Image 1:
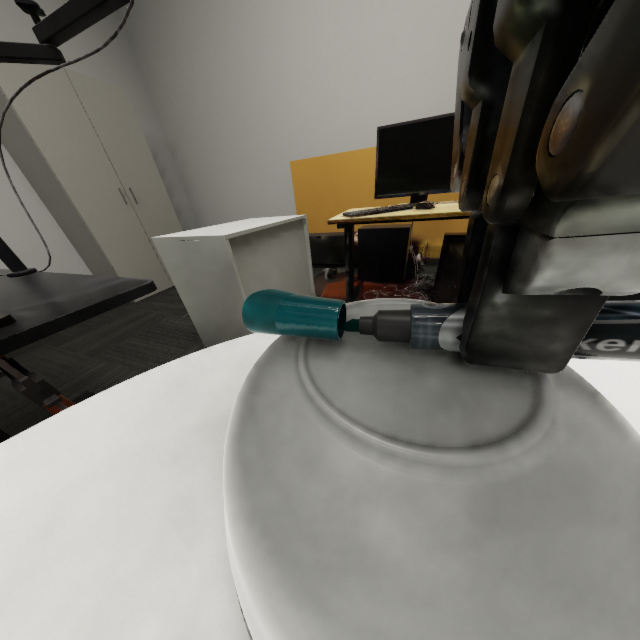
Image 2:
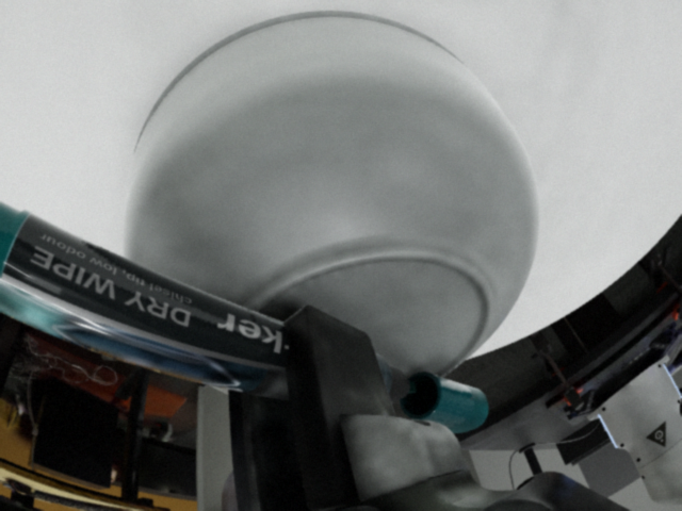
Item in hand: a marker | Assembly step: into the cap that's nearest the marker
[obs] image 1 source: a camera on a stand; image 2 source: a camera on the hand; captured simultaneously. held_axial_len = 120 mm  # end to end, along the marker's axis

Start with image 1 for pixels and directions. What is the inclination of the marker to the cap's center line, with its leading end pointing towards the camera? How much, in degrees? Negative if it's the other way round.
-5

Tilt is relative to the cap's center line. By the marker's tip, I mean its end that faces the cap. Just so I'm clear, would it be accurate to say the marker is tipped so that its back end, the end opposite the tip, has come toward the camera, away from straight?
Yes

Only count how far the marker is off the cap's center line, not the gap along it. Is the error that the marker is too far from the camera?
Yes

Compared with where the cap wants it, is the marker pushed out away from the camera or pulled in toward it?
Pushed out

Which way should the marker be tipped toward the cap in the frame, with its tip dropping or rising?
rising

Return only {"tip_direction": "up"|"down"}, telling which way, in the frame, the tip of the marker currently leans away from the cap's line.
{"tip_direction": "down"}

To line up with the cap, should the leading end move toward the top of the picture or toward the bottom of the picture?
up

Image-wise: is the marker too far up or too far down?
Too far down
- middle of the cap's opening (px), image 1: (342, 320)
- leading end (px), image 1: (345, 325)
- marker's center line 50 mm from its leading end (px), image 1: (500, 329)
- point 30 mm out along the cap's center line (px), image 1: (426, 330)
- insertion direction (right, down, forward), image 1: [-0.94, -0.11, 0.31]
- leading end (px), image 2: (411, 388)
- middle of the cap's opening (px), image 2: (419, 395)
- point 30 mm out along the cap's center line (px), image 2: (360, 374)
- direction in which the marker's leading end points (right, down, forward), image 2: [0.64, 0.40, 0.66]
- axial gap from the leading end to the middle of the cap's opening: 0.9 mm
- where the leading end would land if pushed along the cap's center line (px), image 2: (412, 388)
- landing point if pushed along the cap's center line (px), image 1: (343, 325)

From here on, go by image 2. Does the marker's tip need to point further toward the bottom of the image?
Yes

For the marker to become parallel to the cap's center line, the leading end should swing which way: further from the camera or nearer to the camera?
nearer

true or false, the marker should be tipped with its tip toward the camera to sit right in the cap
true
